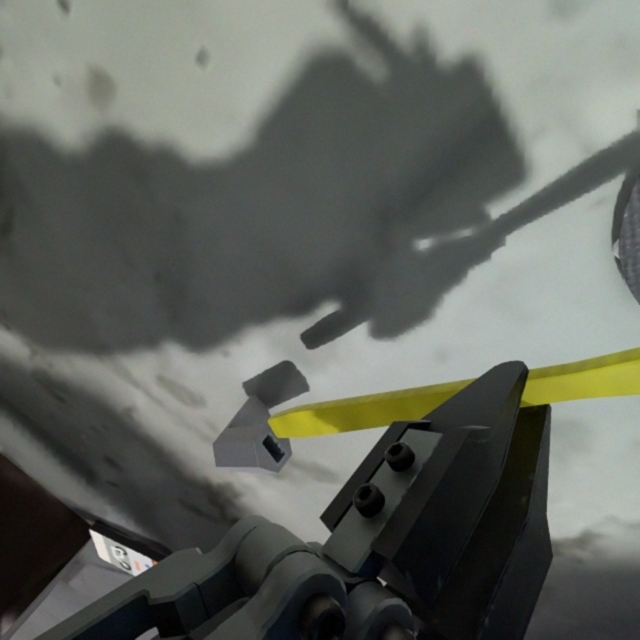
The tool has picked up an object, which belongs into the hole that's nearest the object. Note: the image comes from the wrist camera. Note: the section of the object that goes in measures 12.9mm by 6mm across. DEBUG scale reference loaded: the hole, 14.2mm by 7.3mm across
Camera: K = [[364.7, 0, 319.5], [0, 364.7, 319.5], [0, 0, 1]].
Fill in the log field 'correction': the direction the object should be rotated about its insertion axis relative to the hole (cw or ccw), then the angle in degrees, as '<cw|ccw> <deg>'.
ccw 7.3
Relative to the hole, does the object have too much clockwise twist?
Yes.
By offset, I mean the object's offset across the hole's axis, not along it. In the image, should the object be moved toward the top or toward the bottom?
Bottom
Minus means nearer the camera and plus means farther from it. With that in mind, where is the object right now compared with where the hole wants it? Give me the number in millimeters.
-10.8 mm
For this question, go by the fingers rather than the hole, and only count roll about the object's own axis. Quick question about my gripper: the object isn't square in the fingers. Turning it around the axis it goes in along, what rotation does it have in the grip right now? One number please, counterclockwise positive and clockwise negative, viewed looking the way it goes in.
-8.0°
